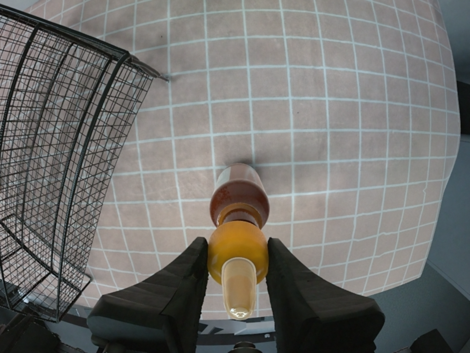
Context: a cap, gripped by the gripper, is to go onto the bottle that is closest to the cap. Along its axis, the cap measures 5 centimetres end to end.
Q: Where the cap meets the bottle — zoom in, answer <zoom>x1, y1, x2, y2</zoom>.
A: <zoom>170, 190, 330, 350</zoom>
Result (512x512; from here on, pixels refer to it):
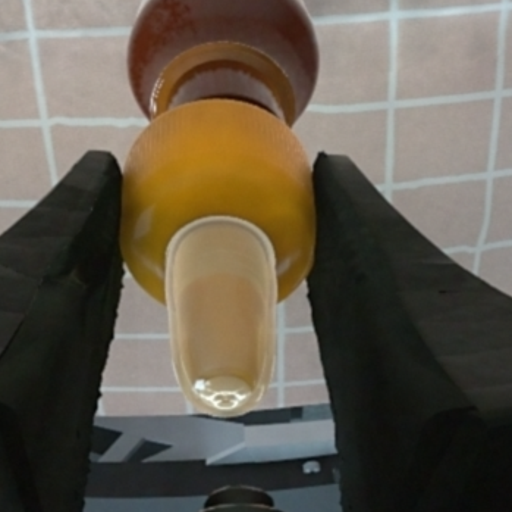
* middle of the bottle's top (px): (225,151)
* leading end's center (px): (217,183)
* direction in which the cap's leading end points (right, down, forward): [0.01, -0.21, 0.98]
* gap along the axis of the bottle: 0.0167 m
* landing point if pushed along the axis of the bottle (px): (216,139)
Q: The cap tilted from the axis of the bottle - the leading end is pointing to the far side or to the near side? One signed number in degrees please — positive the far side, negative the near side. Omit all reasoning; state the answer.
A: 1
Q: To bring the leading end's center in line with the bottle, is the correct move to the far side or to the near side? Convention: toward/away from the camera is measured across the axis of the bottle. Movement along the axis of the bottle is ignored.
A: far side
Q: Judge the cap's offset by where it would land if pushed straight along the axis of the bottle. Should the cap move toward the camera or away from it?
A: away
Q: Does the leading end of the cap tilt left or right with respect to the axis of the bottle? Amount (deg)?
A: 0 degrees
